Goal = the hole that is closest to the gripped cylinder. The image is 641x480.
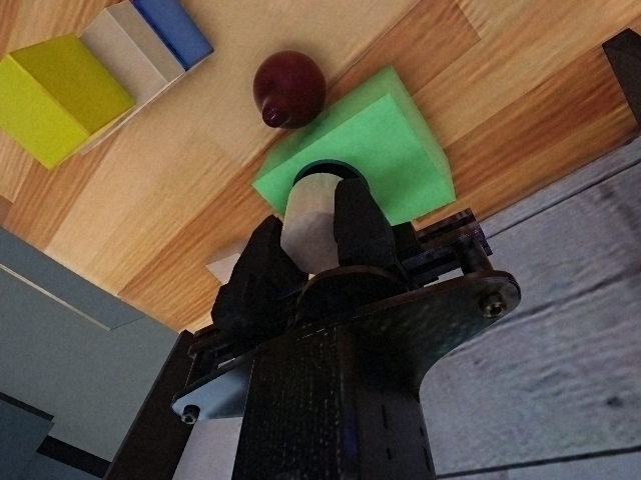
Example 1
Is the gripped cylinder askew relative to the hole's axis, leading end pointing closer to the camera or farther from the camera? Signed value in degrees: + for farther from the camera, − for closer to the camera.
+5

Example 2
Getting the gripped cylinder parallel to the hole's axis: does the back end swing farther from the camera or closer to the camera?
Farther

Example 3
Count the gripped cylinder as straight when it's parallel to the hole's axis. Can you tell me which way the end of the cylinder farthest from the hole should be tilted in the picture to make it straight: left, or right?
Left

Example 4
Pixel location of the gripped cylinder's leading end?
(322, 203)

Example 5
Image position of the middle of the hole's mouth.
(330, 194)

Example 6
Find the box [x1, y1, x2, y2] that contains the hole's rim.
[296, 163, 365, 222]

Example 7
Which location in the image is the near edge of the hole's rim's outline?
(339, 164)

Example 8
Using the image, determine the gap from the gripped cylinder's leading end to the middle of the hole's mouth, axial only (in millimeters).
7 mm

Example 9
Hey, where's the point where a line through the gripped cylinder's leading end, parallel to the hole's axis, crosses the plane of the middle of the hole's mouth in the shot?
(325, 193)
